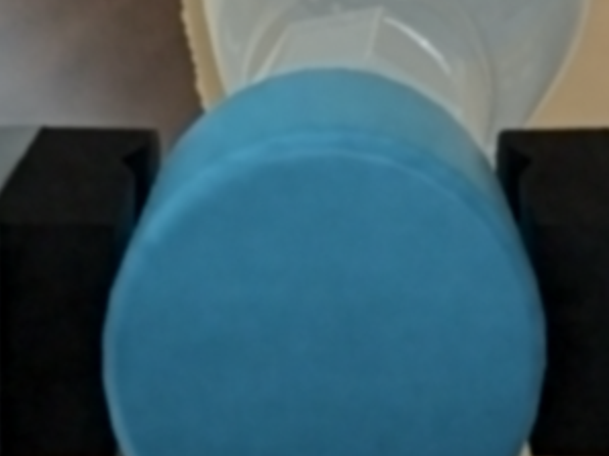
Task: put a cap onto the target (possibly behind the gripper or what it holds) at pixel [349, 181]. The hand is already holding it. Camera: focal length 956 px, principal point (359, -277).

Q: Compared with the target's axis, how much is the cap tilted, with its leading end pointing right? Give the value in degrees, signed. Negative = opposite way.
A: -6

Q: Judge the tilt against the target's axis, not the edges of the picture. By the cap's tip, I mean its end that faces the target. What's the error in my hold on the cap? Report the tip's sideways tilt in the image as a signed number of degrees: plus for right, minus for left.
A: -6°

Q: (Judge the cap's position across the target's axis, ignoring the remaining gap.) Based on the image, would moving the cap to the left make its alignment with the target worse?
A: Yes

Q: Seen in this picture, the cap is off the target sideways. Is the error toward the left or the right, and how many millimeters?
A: Toward the left, 0.7 mm

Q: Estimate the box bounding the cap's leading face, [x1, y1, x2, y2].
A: [142, 62, 509, 431]

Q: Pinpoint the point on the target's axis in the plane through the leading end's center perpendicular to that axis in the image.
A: (336, 243)

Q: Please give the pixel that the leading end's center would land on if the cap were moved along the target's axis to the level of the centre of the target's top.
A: (341, 184)

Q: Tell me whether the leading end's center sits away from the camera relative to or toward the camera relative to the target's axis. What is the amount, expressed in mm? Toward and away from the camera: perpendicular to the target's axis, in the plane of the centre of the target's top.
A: Away, 0.5 mm

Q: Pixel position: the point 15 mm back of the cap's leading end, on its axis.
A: (325, 362)

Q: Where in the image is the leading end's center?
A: (327, 246)

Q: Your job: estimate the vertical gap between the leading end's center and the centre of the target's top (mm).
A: 9.3 mm

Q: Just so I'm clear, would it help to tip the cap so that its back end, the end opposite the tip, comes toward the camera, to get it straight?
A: No
